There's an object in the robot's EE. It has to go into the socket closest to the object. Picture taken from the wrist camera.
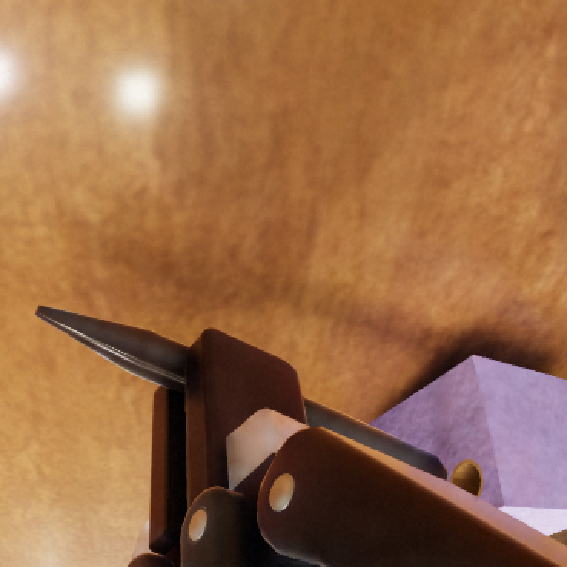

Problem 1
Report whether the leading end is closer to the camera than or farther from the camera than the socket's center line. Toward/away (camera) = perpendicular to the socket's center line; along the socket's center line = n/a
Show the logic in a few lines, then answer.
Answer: Leading end at (439, 476), socket at (466, 483)
Gap along the axis ≈ 2.6 mm
Pushed straight in, it lands at (447, 477)
Its miss has a component of 19.7 px farther from the camera
Scale that way ≈ 2.85 px/mm
Offset = 19.7 / 2.85 = 6.9 mm
Answer: farther

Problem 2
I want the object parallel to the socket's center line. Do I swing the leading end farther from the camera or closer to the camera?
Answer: closer

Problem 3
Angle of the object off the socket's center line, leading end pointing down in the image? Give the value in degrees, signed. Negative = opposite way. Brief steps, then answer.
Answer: Leading end at (439, 476)
50 mm back along its center line: (277, 408)
If it were straight, that would be at (260, 458)
The difference has a component of 51.2 px up in the image
At about 4.93 px/mm, that's 51.2 / 4.93 = 10.4 mm
Its rear end leans asin(10.4 / 50) = 12° that way, so its leading end points down in the image
Answer: +12

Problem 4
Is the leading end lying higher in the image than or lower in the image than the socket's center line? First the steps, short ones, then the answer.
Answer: Leading end at (439, 476), socket at (466, 483)
Gap along the axis ≈ 2.6 mm
Pushed straight in, it lands at (447, 477)
Its miss has a component of 4.2 px up in the image
Scale that way ≈ 4.15 px/mm
Offset = 4.2 / 4.15 = 1.0 mm
Answer: higher

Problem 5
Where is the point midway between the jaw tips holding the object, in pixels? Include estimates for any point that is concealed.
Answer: (224, 378)

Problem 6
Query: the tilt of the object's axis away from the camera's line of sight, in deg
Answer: 45
